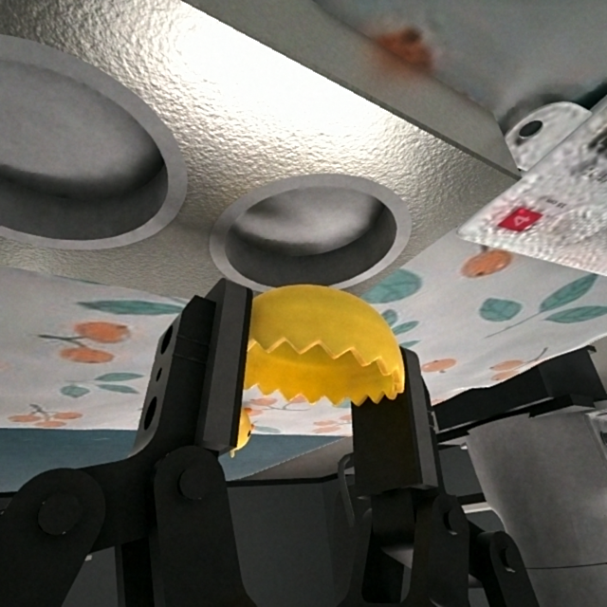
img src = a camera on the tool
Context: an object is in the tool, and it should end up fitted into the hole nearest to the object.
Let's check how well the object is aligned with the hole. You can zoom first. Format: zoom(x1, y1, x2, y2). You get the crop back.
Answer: zoom(150, 120, 480, 450)
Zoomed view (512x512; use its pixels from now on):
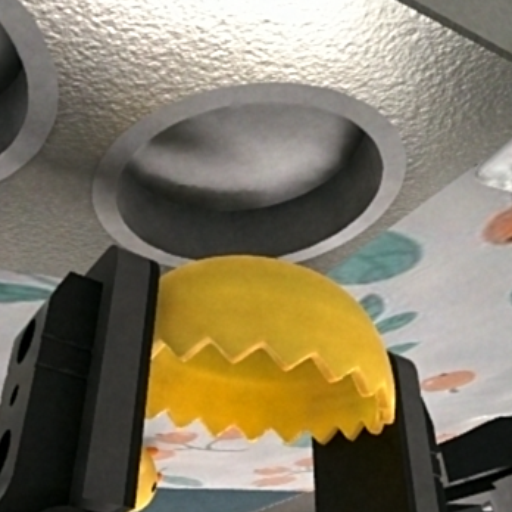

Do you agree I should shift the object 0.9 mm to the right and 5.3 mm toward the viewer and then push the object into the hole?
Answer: No. Swing the object's back end 13 deg to the right, pivoting on its leading end. Then make that move, and slide it straight in.
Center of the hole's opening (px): (250, 195)
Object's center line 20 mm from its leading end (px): (244, 400)
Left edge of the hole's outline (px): (119, 214)
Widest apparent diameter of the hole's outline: 268 px
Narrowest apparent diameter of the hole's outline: 157 px
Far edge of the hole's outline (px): (259, 260)
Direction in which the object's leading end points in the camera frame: [0.12, -0.90, 0.43]
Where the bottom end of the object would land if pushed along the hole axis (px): (247, 213)
